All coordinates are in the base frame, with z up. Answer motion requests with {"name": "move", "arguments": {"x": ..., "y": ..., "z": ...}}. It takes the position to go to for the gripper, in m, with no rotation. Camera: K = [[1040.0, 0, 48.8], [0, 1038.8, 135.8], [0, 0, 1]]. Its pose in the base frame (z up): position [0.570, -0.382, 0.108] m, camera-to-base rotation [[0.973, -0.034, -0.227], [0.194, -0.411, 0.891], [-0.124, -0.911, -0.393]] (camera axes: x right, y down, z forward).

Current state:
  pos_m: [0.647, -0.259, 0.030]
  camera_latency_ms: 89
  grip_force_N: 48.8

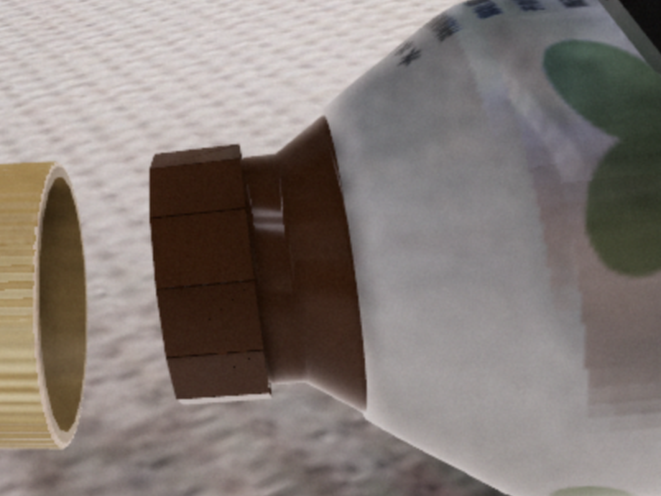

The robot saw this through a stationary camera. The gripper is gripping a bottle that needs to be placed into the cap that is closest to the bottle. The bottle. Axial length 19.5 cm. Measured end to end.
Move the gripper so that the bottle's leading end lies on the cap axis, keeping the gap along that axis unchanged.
{"name": "move", "arguments": {"x": 0.647, "y": -0.258, "z": 0.026}}
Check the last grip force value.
48.8 N
